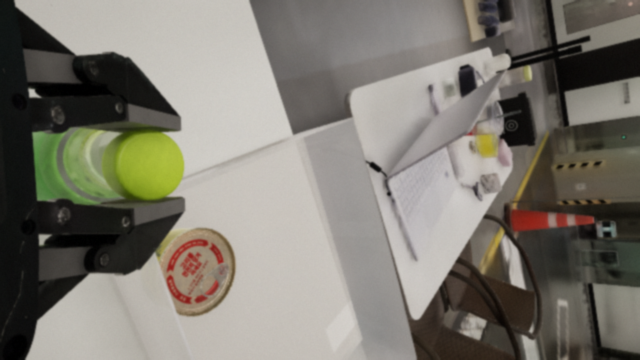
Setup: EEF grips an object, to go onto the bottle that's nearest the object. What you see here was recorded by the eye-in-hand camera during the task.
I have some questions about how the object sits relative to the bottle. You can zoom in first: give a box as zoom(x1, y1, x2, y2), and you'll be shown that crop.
zoom(40, 70, 200, 230)
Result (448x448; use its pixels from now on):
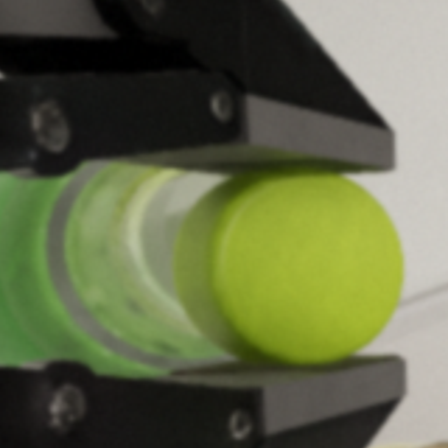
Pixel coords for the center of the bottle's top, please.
(251, 233)
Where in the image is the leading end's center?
(278, 267)
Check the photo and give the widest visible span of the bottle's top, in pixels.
169
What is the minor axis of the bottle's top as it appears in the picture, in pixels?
151
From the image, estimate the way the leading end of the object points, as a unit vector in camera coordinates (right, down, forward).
[-0.79, -0.01, 0.62]
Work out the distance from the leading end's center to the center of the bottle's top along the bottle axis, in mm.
12.7
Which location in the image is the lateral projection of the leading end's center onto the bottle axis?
(285, 222)
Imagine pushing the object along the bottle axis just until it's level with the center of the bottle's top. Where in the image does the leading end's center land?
(244, 276)
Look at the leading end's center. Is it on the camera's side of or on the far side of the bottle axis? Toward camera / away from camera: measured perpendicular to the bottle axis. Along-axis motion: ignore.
camera's side
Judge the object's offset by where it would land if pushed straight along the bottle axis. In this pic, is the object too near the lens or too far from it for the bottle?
Too near
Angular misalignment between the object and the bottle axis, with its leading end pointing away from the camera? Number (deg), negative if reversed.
-1
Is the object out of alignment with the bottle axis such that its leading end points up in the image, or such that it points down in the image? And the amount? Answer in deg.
6° up
